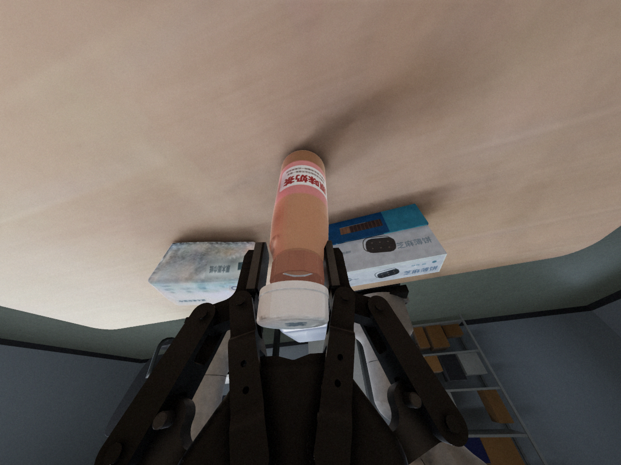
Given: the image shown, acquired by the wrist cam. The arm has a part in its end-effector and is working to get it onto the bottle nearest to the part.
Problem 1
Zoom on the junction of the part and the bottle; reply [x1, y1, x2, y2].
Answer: [240, 240, 350, 350]
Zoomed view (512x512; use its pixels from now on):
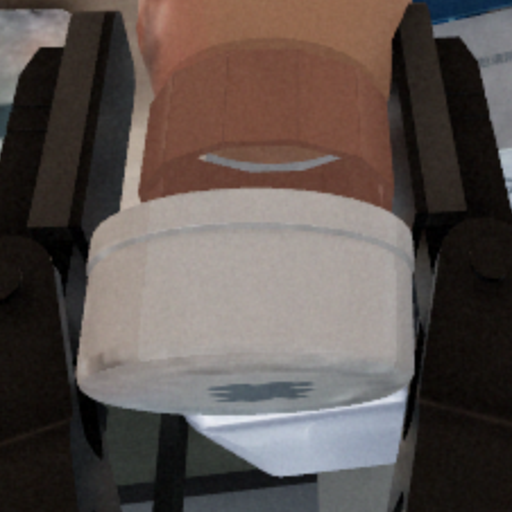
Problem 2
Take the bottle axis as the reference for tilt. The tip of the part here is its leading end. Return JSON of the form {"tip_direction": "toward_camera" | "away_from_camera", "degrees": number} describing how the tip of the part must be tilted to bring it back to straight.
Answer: {"tip_direction": "away_from_camera", "degrees": 7}
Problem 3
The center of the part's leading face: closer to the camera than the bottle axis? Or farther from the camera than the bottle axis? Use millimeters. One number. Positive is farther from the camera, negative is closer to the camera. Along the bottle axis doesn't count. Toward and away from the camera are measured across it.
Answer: -3
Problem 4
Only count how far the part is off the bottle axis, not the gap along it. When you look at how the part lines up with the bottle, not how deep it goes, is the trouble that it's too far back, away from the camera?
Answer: No
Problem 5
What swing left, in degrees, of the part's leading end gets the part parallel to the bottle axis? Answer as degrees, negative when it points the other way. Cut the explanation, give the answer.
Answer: 0
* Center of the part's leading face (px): [254, 244]
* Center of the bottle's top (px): [268, 207]
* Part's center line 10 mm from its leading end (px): [252, 326]
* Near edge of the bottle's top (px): [270, 140]
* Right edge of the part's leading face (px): [410, 243]
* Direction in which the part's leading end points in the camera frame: [-0.03, -0.81, 0.58]
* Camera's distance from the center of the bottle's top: 12.1 cm
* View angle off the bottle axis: 63 degrees
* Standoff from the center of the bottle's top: 7 mm
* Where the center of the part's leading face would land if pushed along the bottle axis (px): [255, 198]
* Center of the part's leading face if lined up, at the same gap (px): [267, 253]
